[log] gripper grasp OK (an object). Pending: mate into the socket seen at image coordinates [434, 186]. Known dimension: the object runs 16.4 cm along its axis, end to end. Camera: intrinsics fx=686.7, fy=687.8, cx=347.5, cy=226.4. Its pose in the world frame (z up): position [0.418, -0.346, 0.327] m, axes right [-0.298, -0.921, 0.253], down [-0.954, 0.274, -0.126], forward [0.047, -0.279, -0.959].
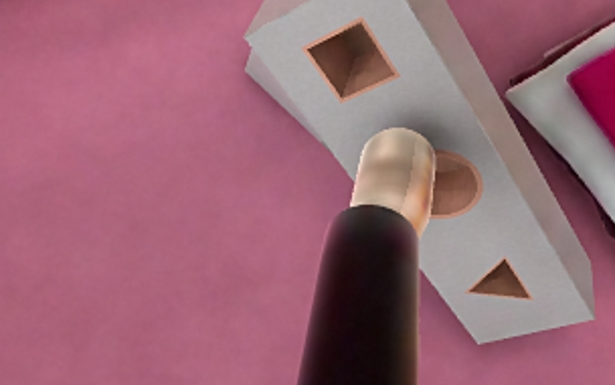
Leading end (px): [397, 159]
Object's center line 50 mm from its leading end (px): [391, 250]
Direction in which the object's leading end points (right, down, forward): [0.10, -0.54, 0.83]
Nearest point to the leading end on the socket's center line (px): [431, 210]
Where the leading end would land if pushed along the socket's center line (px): [403, 135]

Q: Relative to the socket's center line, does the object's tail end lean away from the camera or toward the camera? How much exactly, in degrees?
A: Toward, 12.0°

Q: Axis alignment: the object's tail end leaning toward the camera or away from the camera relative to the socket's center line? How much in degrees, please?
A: Toward, 12.0°

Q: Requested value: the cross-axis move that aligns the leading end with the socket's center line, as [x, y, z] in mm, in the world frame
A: [-18.1, -10.3, -11.1]

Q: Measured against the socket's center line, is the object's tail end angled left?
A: No

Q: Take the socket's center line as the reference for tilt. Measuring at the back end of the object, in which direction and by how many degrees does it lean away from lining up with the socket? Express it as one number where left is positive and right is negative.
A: -4.1°

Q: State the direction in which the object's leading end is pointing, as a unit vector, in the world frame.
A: [0.53, -0.47, -0.71]

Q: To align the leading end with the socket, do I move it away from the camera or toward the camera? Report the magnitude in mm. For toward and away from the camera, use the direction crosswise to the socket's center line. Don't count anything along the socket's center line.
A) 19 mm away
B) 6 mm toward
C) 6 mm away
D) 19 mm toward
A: A

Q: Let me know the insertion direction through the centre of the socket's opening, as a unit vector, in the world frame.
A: [0.64, -0.55, -0.53]
